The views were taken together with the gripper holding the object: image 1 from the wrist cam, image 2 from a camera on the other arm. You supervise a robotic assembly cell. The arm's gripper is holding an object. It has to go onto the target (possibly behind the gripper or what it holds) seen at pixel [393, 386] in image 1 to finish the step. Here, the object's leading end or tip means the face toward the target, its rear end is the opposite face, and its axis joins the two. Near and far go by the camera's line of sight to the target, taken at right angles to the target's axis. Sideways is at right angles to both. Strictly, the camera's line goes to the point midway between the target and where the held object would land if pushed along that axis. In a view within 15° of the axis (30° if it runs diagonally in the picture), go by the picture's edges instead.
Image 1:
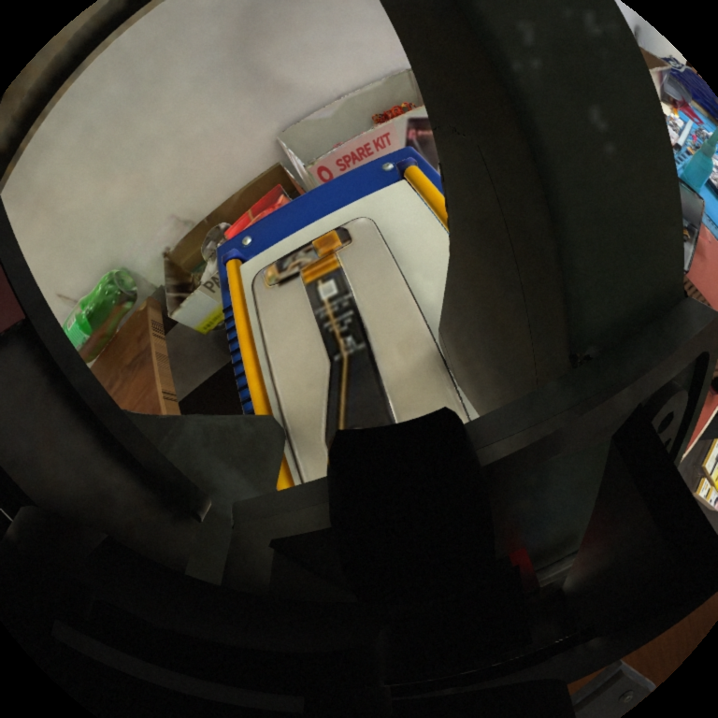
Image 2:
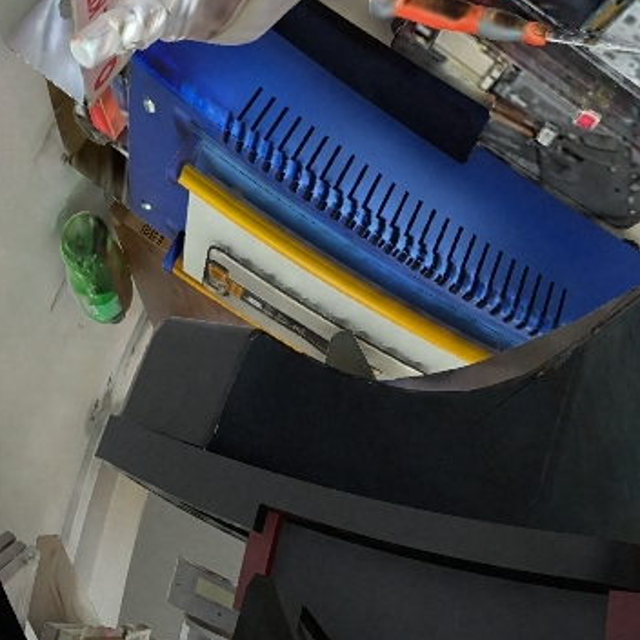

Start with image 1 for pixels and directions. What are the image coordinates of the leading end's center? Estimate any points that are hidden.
x=355, y=385

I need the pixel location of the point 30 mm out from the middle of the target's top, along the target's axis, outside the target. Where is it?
x=377, y=369

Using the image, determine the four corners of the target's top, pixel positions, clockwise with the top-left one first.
x=236, y=263, x=409, y=173, x=609, y=552, x=355, y=644

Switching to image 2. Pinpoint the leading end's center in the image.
x=323, y=339

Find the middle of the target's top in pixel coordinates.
x=339, y=333

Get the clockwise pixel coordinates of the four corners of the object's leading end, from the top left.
x=210, y=240, x=463, y=391, x=420, y=411, x=200, y=283

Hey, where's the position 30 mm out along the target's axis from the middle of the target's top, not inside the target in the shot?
x=321, y=381

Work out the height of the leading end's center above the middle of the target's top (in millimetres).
3 mm

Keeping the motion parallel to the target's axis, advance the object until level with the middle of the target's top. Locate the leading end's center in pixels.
x=324, y=334

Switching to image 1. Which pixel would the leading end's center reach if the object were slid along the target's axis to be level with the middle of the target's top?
x=357, y=387

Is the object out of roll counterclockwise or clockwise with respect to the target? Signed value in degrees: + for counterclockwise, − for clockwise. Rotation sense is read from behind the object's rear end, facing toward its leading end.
-1

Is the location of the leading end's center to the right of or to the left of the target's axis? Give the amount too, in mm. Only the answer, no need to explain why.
Left, 15 mm

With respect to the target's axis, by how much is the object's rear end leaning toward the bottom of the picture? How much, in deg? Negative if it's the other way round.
0
